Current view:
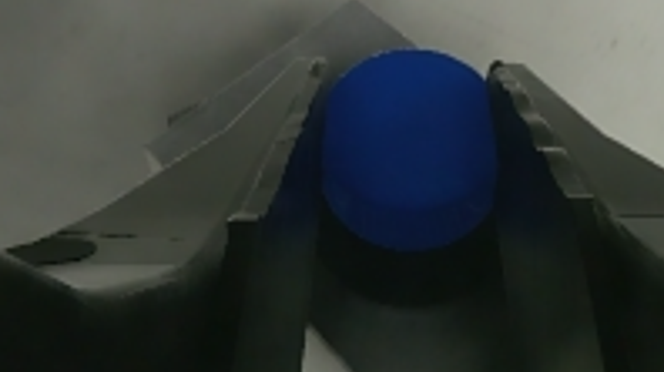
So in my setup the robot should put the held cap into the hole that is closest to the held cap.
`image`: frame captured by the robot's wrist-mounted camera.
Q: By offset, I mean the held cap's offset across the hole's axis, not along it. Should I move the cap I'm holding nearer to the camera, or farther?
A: I should move it nearer.

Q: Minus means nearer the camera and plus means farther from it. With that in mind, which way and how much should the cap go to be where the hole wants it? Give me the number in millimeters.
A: -7 mm
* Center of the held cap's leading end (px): [411, 162]
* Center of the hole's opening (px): [411, 204]
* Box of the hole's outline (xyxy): [308, 117, 513, 308]
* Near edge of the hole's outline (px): [408, 308]
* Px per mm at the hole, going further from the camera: 5.7
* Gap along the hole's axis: 1 mm
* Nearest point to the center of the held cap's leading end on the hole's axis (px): [411, 199]
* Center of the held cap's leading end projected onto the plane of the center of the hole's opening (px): [411, 167]
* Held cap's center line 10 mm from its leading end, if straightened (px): [412, 127]
